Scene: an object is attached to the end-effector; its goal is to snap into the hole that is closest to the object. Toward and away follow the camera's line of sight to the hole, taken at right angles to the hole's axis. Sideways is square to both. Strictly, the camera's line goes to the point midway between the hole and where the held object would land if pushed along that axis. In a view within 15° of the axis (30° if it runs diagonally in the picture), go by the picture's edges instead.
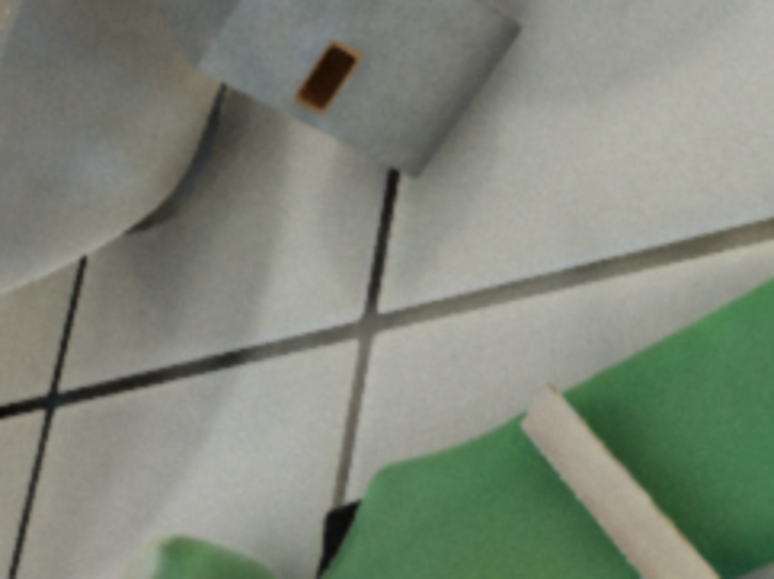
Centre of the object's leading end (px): [536, 406]
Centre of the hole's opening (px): [327, 77]
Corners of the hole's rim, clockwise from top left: [331, 44], [358, 58], [323, 110], [296, 96]
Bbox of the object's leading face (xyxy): [518, 383, 554, 429]
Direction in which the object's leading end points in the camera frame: [-0.43, -0.48, 0.76]
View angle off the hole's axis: 31.7°
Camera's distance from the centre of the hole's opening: 26.4 cm
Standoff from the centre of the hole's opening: 87.0 mm
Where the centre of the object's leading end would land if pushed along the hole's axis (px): [317, 84]

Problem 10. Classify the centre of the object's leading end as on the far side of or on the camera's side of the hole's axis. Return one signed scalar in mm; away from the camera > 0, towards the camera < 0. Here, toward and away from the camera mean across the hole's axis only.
+0.1

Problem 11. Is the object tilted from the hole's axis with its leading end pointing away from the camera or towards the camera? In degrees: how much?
6.0° away

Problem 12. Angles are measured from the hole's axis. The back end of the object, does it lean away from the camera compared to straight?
No

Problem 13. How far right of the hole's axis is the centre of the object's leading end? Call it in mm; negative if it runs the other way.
-2.0

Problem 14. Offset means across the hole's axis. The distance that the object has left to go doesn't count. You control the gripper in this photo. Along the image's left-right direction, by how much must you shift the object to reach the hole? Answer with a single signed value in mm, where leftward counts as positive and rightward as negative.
-2.0 mm
